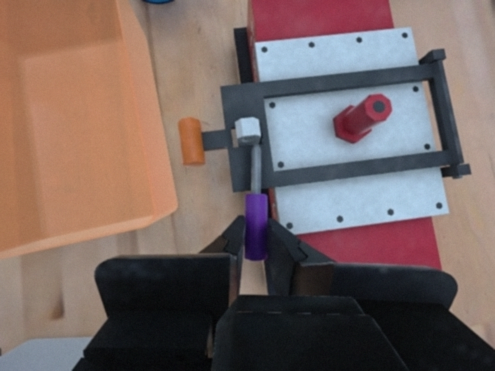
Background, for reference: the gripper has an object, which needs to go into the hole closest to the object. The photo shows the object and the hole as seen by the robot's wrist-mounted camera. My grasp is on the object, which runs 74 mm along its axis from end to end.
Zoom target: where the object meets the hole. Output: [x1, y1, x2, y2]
[190, 100, 290, 200]
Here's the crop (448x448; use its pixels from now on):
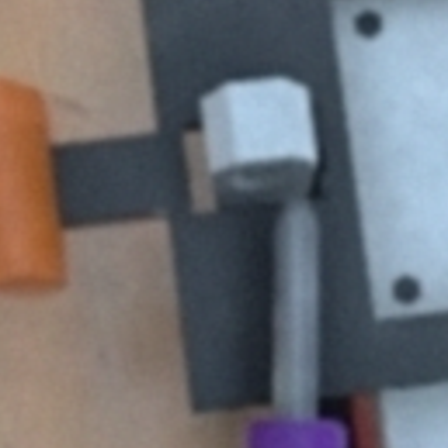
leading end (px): (296, 200)
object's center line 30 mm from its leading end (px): (295, 394)
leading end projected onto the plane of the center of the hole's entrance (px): (292, 170)
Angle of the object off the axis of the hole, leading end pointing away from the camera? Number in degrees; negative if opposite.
+5
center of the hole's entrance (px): (263, 178)
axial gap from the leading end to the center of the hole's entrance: 0.0047 m
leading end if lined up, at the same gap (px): (267, 207)
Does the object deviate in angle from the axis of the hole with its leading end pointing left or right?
right
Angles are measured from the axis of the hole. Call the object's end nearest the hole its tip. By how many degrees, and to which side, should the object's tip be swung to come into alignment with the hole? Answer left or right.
8 degrees, left
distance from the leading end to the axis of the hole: 0.0050 m
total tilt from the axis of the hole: 9°
